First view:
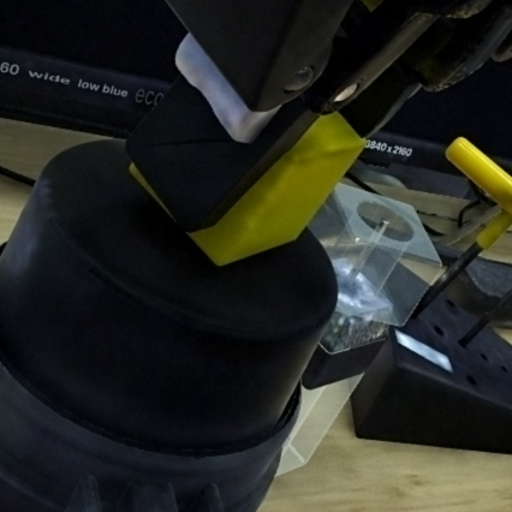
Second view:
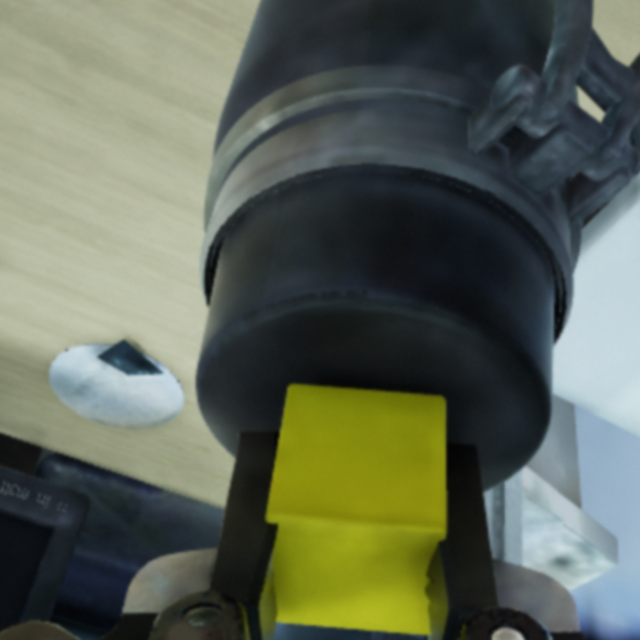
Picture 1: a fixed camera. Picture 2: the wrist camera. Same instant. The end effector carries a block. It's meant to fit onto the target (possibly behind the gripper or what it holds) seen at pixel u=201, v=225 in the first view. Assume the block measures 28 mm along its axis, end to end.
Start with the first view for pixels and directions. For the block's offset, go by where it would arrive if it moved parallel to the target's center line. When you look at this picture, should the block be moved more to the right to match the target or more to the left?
left
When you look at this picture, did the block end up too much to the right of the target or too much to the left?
right
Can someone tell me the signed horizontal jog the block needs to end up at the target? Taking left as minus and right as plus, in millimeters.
-0.7 mm
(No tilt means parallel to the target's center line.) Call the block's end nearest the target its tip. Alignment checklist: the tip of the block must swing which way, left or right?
right
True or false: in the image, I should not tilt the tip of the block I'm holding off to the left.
True
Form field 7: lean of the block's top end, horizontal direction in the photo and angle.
Right, 7°
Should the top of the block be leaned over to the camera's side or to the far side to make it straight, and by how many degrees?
To the far side, 5 degrees.
